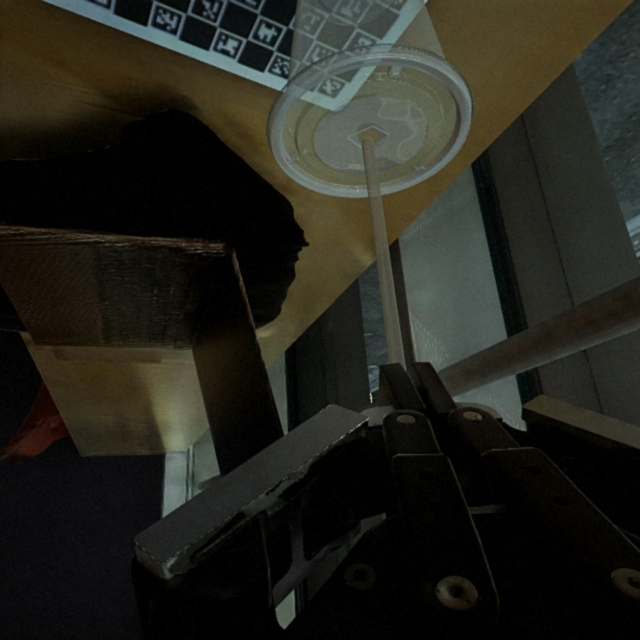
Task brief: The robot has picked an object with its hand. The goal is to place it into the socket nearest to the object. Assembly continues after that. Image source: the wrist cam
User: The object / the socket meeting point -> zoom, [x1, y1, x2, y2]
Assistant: [320, 110, 420, 210]
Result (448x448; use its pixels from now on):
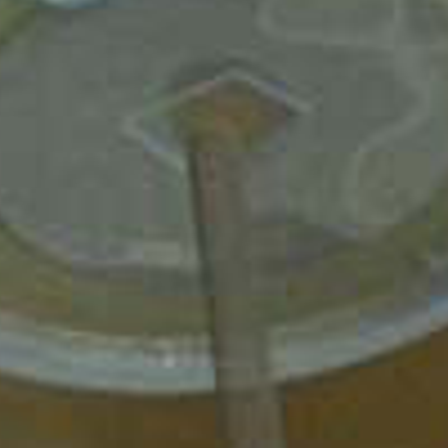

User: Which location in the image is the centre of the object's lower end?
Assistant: (212, 142)

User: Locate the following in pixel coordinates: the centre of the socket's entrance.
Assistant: (210, 134)

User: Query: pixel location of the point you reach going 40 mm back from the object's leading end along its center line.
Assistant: (247, 402)

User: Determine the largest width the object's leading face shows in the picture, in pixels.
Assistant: 55 px

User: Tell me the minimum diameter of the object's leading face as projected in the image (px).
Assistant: 44 px

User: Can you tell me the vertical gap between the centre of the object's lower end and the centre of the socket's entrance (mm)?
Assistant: 1.3 mm

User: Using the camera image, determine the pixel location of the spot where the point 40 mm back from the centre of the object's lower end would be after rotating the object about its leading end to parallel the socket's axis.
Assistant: (251, 447)

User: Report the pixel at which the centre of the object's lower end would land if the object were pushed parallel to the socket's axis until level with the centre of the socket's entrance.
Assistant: (211, 133)

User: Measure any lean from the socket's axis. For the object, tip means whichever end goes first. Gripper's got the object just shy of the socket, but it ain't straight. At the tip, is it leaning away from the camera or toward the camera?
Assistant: Away
